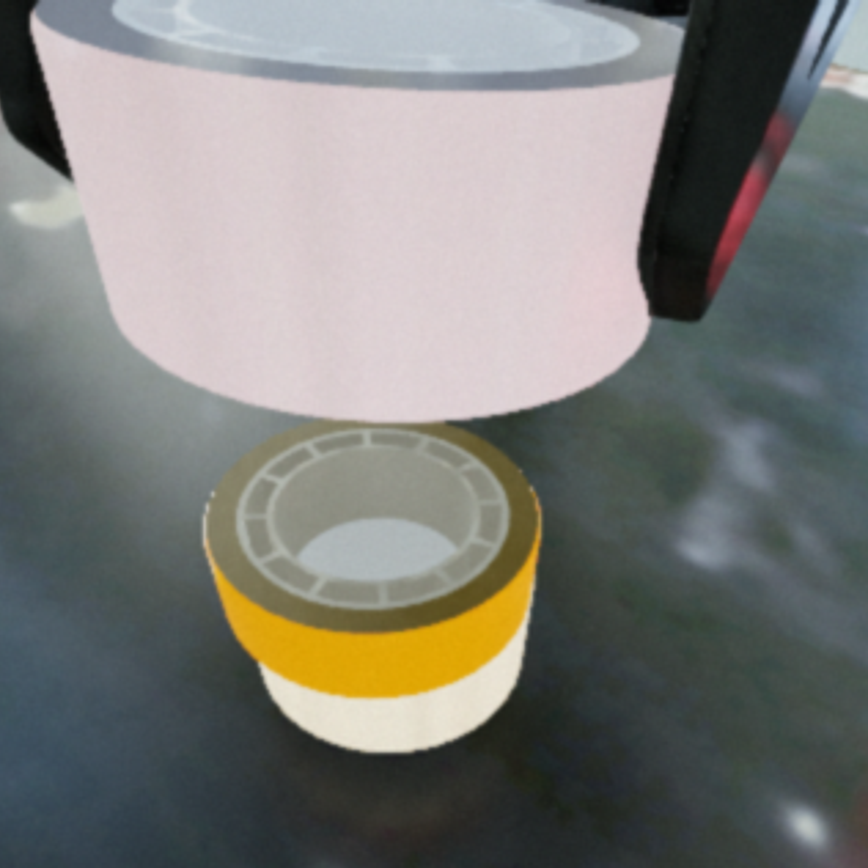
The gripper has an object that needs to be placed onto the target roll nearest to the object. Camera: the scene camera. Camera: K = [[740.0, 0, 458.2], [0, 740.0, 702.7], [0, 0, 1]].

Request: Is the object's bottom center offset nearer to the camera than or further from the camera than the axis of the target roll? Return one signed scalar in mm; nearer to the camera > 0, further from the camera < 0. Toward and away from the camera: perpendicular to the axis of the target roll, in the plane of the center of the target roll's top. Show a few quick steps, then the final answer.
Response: Bottom at (388, 291), target roll at (374, 509)
Gap along the axis ≈ 31.6 mm
Pushed straight on, it lands at (399, 564)
Its miss has a component of 56.2 px nearer to the camera
Scale that way ≈ 5.53 px/mm
Offset = 56.2 / 5.53 = 10.2 mm
Answer: +10.2
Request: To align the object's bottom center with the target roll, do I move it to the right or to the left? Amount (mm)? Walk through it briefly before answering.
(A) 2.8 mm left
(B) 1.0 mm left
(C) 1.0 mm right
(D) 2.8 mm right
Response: Bottom at (388, 291), target roll at (374, 509)
Gap along the axis ≈ 31.6 mm
Pushed straight on, it lands at (399, 564)
Its miss has a component of 22.4 px to the right
Scale that way ≈ 8.14 px/mm
Offset = 22.4 / 8.14 = 2.8 mm
Answer: A
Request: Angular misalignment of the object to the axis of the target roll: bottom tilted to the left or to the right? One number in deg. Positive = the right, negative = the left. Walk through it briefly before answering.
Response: Bottom at (388, 291)
10 mm back along its center line: (385, 147)
If it were straight, that would be at (382, 150)
The difference has a component of 4.0 px to the right
At about 13.52 px/mm, that's 4.0 / 13.52 = 0.3 mm
Its rear end leans asin(0.3 / 10) = 2° that way, so its bottom points to the left
Answer: -2
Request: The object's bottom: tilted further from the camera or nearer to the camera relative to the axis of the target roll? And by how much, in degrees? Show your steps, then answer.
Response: If it were straight, the object would be seen about 65° from end-on
It's seen about 69° from end-on
Its rear end leans 69 - 65 = 4° further from the camera, so its bottom points nearer to the camera
Answer: 4° nearer
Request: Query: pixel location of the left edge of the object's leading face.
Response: (117, 286)
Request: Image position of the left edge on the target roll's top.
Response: (201, 515)
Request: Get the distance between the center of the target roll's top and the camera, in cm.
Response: 9.8 cm
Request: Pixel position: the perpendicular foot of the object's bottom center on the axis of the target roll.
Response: (353, 237)
